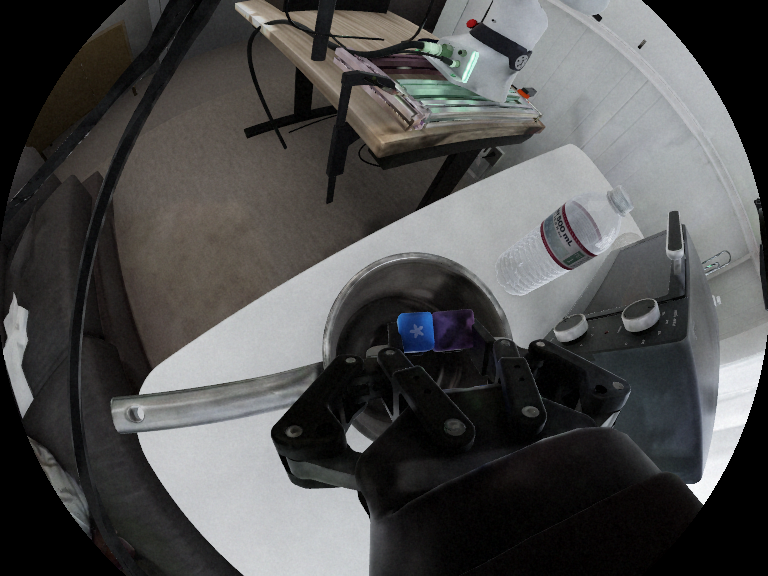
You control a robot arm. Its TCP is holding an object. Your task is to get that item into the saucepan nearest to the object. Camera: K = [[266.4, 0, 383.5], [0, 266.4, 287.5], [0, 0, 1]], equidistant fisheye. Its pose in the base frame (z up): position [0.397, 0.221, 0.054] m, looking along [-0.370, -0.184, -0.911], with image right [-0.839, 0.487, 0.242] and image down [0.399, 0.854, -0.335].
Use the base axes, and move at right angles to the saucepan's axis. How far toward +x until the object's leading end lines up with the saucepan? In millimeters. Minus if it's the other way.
-1.1

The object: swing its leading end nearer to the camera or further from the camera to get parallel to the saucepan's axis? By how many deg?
nearer, 14 degrees

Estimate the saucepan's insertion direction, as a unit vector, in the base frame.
[0.00, 0.00, -1.00]

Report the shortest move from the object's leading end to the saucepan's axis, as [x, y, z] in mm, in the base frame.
[-1.1, 10.3, 0.0]

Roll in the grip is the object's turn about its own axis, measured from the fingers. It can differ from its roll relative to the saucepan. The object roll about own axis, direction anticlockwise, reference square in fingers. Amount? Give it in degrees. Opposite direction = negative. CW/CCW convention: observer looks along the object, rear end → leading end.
1

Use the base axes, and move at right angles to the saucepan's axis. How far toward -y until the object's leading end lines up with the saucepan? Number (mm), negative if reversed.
-10.3

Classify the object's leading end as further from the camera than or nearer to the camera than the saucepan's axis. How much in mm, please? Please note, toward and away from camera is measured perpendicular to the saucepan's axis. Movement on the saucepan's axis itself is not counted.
nearer, 3.0 mm
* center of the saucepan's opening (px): (433, 349)
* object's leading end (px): (429, 335)
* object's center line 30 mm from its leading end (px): (438, 329)
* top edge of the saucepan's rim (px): (399, 258)
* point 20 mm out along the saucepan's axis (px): (445, 345)
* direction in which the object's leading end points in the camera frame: [0.00, 0.30, 0.95]
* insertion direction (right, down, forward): [-0.24, 0.33, 0.91]
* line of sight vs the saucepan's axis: 25 degrees
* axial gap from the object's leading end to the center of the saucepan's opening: 8.4 mm
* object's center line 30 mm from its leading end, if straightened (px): (449, 326)
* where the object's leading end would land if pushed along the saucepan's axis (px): (424, 337)
